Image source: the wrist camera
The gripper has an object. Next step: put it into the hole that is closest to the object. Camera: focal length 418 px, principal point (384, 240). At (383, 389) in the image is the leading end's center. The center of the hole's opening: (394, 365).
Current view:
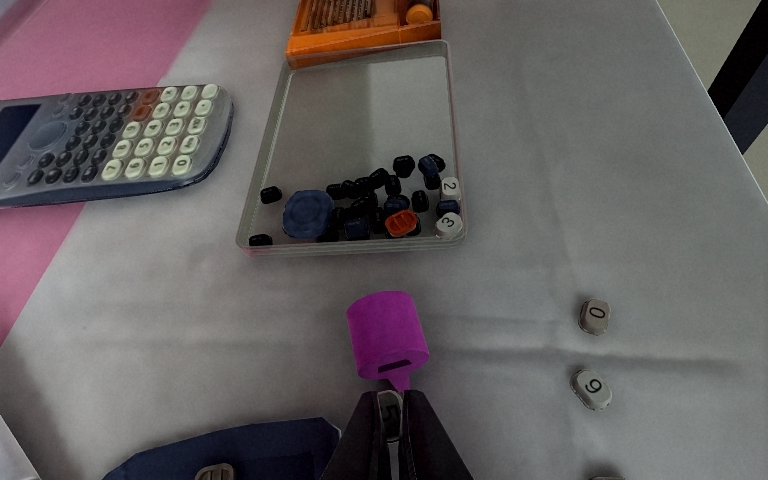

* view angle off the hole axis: 72 degrees
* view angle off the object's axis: 76 degrees
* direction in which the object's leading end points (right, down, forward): [-0.22, -0.81, 0.54]
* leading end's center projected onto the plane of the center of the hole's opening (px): (377, 365)
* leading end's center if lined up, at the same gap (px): (399, 389)

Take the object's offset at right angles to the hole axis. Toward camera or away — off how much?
3 mm toward the camera.

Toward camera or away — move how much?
3 mm away from the camera.

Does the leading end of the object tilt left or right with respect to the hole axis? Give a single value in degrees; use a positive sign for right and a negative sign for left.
0

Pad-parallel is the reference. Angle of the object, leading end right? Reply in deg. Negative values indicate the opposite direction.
-10
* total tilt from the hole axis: 2 degrees
